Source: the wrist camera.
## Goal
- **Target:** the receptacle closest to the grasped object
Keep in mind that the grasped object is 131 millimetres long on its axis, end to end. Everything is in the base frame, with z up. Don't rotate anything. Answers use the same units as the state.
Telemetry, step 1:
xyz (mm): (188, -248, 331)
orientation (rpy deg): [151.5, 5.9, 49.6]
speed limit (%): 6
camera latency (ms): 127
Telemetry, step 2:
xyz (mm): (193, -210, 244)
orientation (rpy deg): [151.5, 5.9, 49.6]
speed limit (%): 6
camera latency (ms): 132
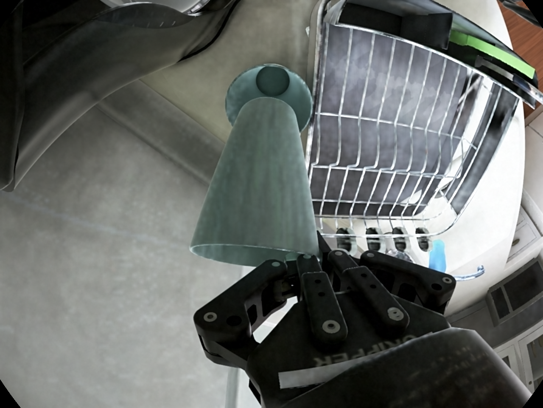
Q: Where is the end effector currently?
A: (193, -210, 244)
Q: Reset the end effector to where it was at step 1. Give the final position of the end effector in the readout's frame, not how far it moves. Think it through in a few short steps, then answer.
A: Now at (193, -210, 244)
Move by (-5, -38, 87)
x: 193 - 5 = 188
y: -210 - 38 = -248
z: 244 + 87 = 331
Answer: (188, -248, 331)
